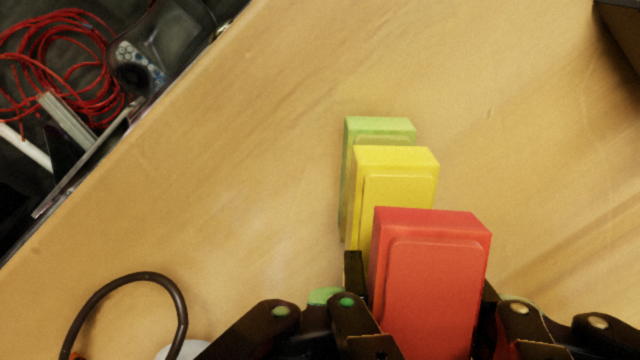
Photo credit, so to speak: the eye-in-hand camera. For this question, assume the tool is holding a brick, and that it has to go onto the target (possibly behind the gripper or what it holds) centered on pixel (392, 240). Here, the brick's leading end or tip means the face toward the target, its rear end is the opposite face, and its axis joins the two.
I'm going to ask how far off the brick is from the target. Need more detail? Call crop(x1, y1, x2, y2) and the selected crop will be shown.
crop(300, 80, 570, 350)
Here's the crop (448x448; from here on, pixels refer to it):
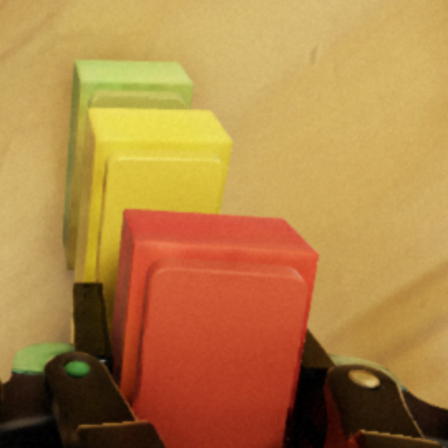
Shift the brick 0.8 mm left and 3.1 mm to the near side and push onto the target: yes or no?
No. Tilt the brick's rear end 13° to the far side, pivoting on its leading end. Then make that move, and push it straight on.
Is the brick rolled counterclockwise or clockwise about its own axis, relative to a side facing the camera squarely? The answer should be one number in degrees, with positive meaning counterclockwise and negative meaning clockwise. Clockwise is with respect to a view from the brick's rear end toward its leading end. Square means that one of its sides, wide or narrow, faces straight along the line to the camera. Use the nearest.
-23
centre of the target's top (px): (153, 266)
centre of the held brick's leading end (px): (186, 357)
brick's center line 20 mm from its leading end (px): (205, 413)
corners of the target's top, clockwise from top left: (107, 156), (227, 159), (191, 359), (88, 358)
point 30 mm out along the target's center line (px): (180, 350)
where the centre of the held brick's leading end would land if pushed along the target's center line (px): (159, 275)
